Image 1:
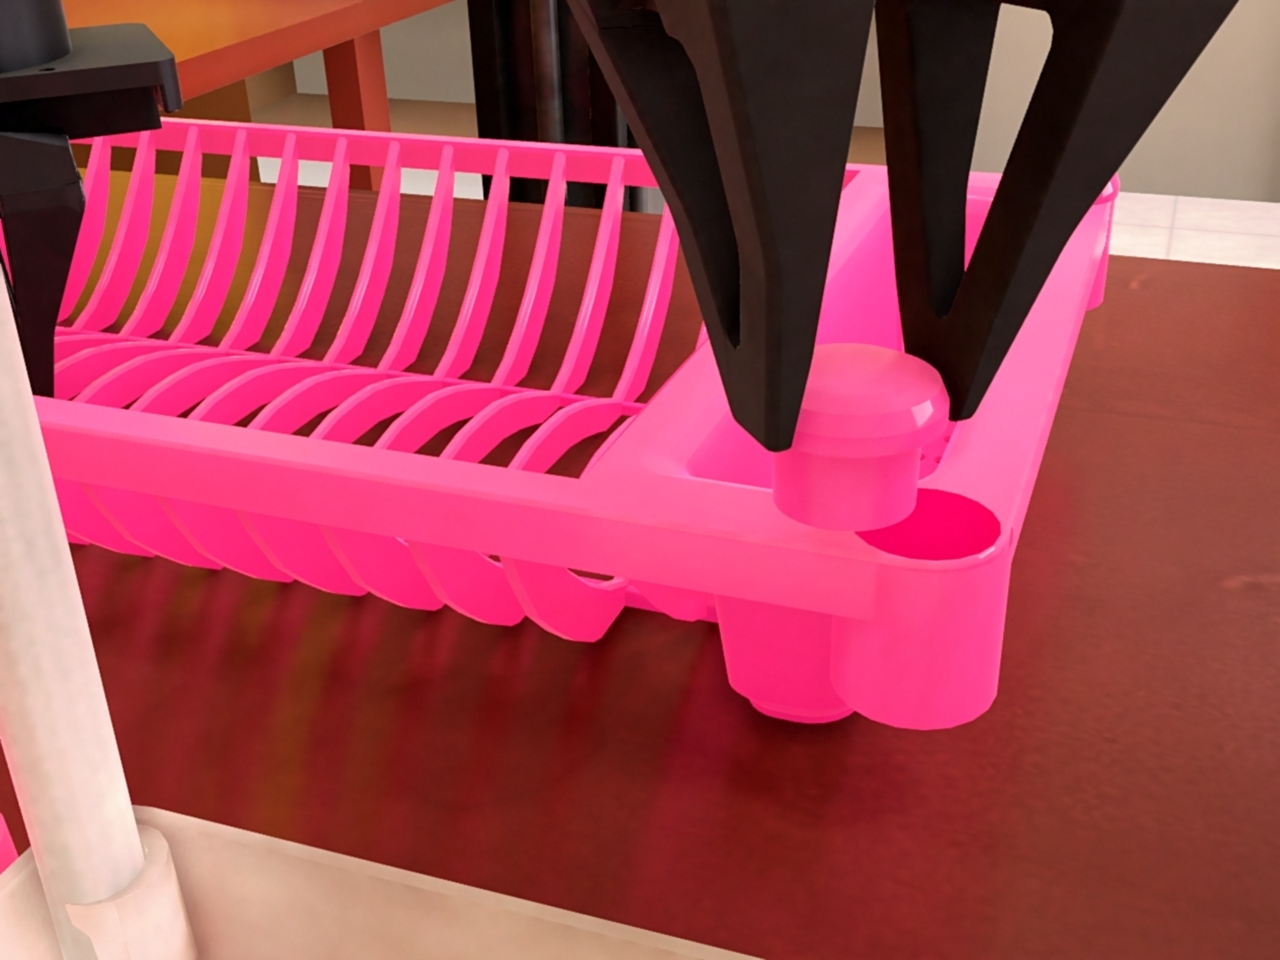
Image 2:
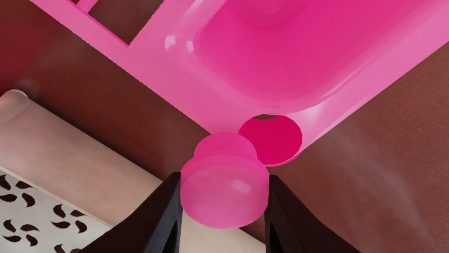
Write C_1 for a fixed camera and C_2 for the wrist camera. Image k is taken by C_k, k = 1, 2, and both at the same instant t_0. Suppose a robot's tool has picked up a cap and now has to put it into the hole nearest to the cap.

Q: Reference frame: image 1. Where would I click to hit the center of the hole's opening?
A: (924, 523)
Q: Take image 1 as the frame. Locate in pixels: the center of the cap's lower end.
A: (843, 497)
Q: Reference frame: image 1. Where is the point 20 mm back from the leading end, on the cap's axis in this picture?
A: (849, 377)
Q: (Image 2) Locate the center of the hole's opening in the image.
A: (269, 140)
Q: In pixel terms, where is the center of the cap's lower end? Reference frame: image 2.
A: (225, 157)
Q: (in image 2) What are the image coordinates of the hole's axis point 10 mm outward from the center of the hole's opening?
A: (271, 157)
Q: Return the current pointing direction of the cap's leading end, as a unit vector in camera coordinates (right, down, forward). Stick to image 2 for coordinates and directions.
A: [0.02, -0.56, 0.83]
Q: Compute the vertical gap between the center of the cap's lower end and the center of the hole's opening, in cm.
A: 0.90 cm
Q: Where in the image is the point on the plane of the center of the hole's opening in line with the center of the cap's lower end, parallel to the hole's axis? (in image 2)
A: (226, 142)
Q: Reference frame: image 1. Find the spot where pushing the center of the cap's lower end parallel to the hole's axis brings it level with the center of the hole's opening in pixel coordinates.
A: (841, 547)
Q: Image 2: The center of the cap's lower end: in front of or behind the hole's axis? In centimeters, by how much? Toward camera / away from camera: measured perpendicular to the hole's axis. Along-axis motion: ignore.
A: Behind, 0.04 cm
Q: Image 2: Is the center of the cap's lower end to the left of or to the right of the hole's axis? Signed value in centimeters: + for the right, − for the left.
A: -1.59
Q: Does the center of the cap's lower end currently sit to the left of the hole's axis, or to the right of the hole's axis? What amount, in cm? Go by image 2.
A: Left, 1.59 cm
